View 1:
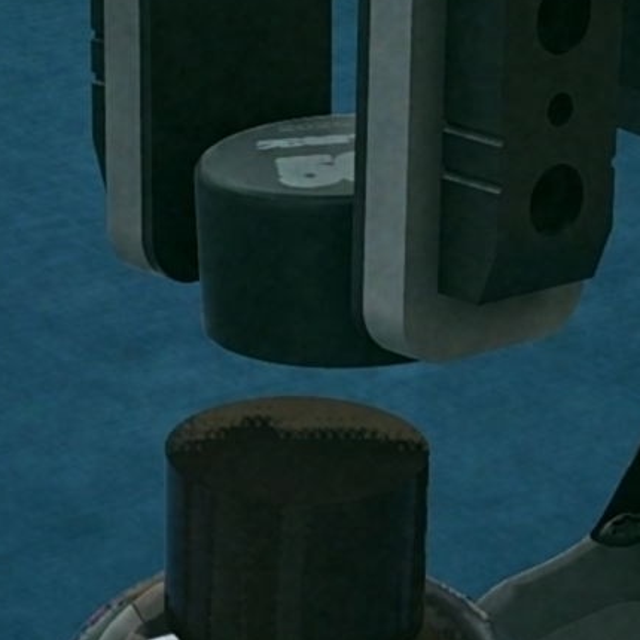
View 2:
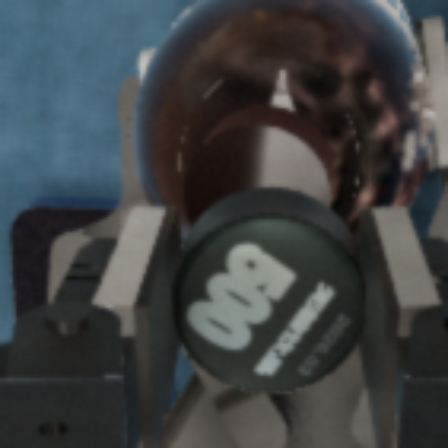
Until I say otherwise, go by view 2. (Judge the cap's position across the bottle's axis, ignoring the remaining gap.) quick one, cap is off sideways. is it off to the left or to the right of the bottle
to the right

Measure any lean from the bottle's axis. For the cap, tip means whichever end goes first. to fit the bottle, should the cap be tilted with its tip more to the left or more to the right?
right

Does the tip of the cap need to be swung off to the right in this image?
Yes.

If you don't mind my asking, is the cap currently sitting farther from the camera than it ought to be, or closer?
farther

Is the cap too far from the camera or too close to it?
Too far from the camera, by 8 mm.
